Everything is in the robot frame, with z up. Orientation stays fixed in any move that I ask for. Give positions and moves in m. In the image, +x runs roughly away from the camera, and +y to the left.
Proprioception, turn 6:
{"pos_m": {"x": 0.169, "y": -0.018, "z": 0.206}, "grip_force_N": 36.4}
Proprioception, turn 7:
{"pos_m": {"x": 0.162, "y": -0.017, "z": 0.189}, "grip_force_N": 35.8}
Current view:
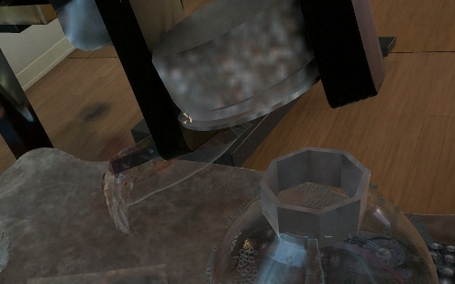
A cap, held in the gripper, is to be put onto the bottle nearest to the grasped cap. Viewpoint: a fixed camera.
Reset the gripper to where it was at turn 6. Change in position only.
{"x": 0.007, "y": -0.001, "z": 0.017}

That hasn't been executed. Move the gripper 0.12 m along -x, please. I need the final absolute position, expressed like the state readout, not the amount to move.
{"x": 0.042, "y": -0.017, "z": 0.189}

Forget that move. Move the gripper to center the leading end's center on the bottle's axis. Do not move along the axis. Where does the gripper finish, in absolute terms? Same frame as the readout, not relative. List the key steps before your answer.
Now at {"x": 0.162, "y": -0.017, "z": 0.189}
Move by {"x": 0.006, "y": -0.012, "z": 0.000}
x: 0.162 + 0.006 = 0.168
y: -0.017 - 0.012 = -0.029
z: 0.189 + 0.000 = 0.189
=> {"x": 0.168, "y": -0.029, "z": 0.189}
